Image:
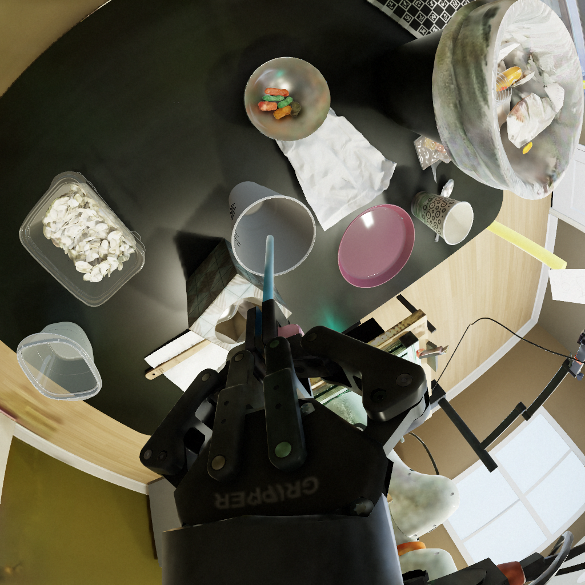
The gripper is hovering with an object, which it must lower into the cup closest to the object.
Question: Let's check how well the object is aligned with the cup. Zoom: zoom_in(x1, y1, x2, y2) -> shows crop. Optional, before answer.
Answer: zoom_in(180, 140, 340, 300)
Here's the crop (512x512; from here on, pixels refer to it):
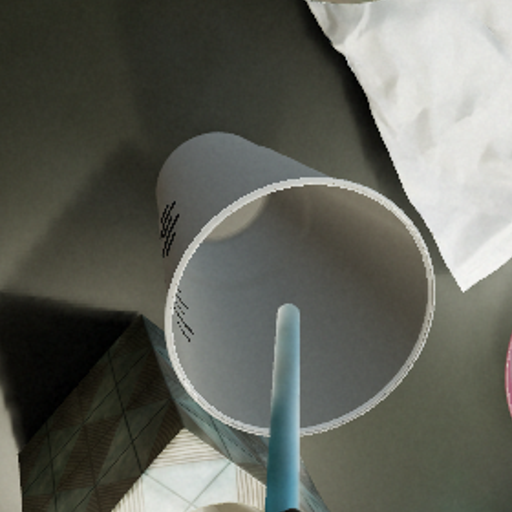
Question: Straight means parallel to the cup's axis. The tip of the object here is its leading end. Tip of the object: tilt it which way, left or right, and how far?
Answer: 16° to the left
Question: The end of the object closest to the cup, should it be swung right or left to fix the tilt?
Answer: It should be swung left.
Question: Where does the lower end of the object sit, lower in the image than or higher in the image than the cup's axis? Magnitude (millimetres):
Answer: higher, 10.8 mm
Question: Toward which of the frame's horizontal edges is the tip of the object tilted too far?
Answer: Toward the bottom edge
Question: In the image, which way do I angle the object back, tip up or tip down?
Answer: Tip up
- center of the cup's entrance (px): (305, 315)
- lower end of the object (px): (288, 313)
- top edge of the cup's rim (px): (302, 185)
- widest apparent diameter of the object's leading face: 22 px
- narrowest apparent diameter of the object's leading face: 21 px
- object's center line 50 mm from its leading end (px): (286, 374)
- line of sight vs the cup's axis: 28°
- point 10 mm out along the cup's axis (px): (313, 326)
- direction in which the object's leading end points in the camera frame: [-0.06, -0.50, 0.87]
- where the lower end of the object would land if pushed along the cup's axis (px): (273, 290)
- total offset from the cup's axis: 15.5 mm
